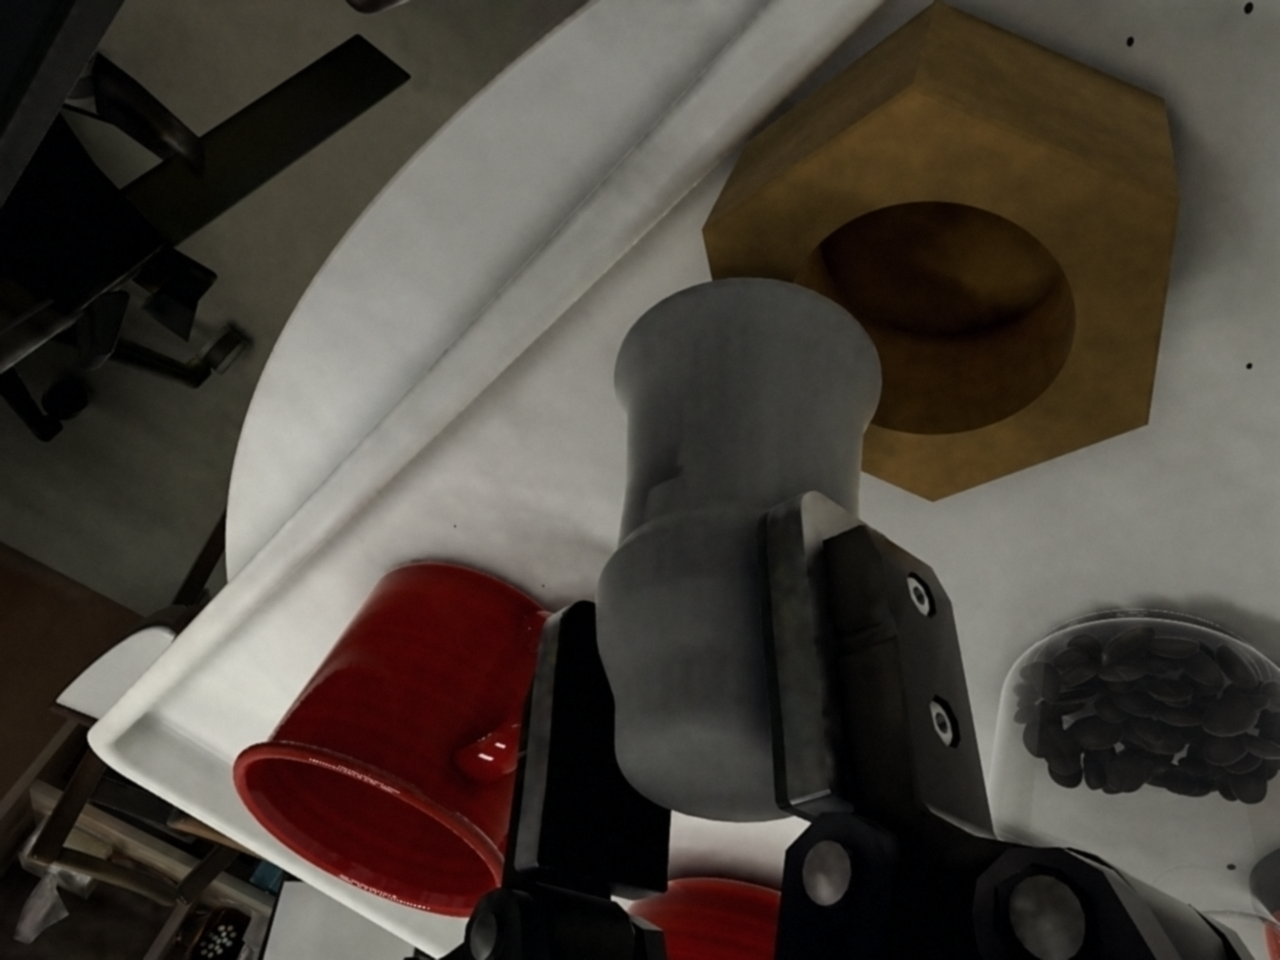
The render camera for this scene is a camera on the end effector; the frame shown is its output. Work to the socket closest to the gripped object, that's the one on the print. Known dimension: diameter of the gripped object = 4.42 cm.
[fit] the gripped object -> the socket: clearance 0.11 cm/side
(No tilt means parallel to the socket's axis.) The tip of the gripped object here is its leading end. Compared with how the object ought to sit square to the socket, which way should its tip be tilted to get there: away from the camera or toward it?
Away from the camera

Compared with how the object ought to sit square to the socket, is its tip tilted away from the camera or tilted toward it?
Toward it

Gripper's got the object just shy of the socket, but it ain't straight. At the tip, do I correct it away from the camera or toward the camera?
Away

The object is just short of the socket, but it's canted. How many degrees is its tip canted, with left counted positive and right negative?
+12°

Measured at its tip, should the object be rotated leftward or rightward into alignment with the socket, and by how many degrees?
Rightward, 12°

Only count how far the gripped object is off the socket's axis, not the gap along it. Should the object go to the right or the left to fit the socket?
It should go to the right.

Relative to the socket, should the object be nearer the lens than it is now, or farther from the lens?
Nearer

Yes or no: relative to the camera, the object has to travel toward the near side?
Yes
